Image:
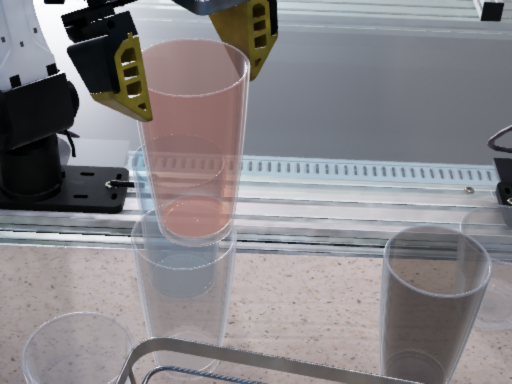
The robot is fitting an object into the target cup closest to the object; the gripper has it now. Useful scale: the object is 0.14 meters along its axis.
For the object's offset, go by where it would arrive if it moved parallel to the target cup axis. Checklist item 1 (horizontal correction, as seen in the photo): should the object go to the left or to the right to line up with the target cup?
Left

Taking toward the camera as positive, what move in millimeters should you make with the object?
3 mm

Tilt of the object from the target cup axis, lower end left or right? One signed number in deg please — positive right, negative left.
1
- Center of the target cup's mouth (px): (184, 234)
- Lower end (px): (196, 223)
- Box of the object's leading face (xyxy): [158, 200, 233, 247]
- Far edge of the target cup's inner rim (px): (183, 203)
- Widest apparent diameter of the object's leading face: 75 px
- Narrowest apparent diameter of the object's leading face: 47 px
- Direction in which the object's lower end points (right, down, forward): [-0.01, 0.80, 0.60]
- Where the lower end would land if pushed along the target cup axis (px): (196, 231)
